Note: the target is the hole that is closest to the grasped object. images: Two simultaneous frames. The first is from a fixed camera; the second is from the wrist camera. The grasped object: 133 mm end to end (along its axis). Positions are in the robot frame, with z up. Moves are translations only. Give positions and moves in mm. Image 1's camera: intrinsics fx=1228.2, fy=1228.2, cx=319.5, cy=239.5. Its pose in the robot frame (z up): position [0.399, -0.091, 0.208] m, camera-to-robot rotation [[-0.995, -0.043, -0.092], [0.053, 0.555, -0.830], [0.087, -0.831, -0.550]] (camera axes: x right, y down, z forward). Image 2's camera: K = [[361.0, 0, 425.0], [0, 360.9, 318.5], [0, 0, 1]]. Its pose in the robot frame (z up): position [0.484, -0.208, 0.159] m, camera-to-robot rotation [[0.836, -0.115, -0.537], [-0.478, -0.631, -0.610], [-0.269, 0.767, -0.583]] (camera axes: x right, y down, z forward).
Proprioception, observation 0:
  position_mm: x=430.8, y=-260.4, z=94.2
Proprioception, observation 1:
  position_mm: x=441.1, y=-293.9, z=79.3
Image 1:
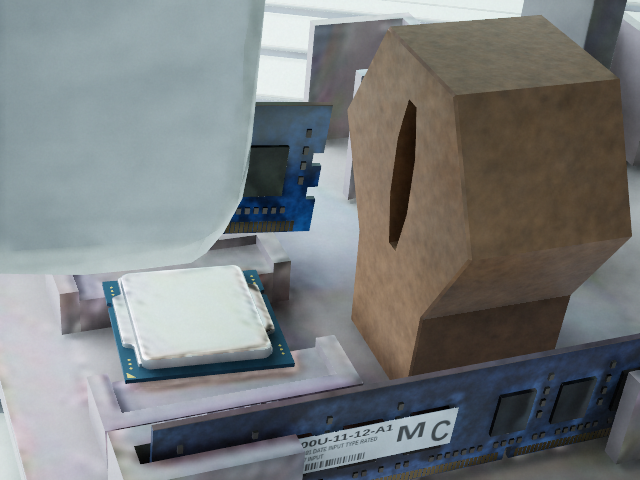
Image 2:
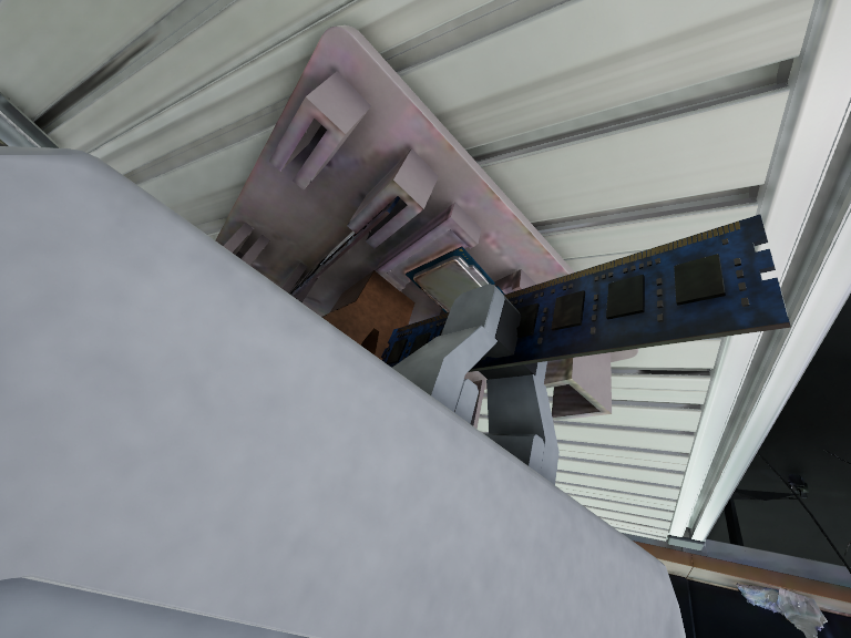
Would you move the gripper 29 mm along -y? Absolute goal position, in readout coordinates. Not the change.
x=441.1, y=-322.9, z=79.3
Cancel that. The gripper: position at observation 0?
x=430.8, y=-260.4, z=94.2
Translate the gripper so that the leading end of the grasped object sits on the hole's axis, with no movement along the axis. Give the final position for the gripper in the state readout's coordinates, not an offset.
x=441.1, y=-293.9, z=74.5
